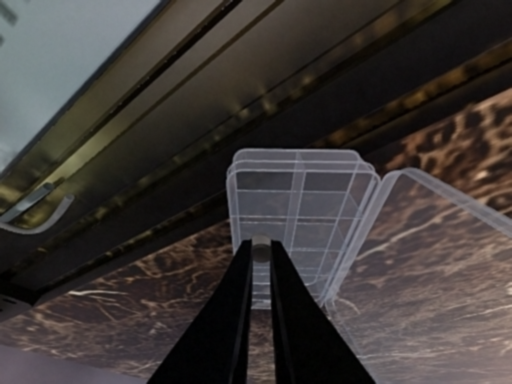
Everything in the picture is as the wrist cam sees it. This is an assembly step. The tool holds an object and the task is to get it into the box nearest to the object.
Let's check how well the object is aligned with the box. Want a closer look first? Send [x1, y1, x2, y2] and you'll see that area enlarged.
[220, 190, 330, 300]
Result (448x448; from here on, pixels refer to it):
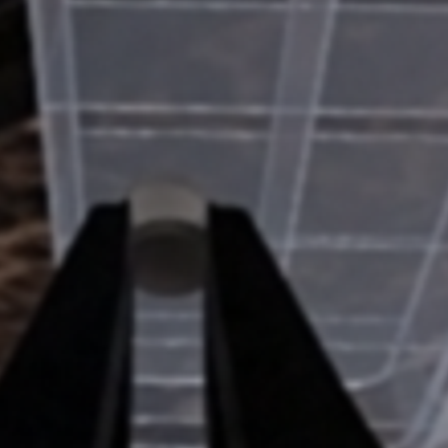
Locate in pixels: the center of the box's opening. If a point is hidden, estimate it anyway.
(174, 180)
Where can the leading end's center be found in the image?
(169, 242)
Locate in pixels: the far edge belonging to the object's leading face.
(169, 273)
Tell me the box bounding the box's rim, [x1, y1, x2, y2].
[46, 108, 308, 243]
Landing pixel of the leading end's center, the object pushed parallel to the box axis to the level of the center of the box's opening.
(169, 223)
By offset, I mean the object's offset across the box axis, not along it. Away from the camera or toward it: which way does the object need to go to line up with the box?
toward
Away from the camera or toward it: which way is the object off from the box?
away
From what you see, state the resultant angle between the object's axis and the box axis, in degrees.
4 deg
